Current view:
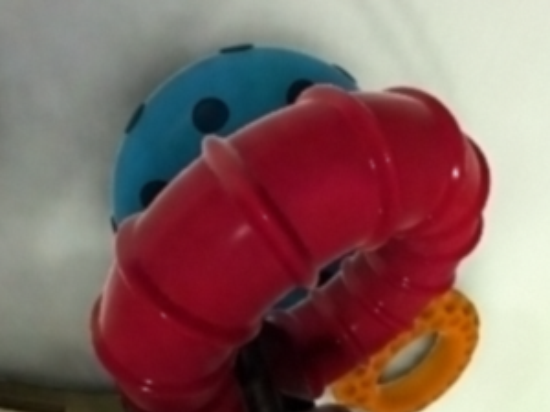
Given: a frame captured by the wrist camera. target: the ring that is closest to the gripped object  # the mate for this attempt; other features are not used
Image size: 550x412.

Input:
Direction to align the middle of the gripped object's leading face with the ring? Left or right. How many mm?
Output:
8 mm right
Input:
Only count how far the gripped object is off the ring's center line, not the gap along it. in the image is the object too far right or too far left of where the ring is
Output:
too far left
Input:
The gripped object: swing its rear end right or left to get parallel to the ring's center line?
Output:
Left
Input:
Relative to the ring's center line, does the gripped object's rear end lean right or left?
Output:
Right
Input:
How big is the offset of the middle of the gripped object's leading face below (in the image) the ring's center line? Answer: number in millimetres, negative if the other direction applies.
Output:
-4
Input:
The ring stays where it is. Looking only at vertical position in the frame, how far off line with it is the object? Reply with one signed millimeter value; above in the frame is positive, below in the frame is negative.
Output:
+4 mm
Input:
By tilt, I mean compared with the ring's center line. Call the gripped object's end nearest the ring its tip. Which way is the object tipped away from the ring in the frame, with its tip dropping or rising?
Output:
rising
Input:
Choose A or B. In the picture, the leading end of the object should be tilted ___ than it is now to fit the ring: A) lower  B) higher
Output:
A
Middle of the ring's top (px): [274, 211]
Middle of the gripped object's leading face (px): [279, 243]
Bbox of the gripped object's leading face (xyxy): [112, 94, 407, 342]
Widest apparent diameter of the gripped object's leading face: 330 px
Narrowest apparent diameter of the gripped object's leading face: 190 px
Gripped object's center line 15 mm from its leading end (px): [312, 288]
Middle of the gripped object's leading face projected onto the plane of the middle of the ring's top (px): [250, 202]
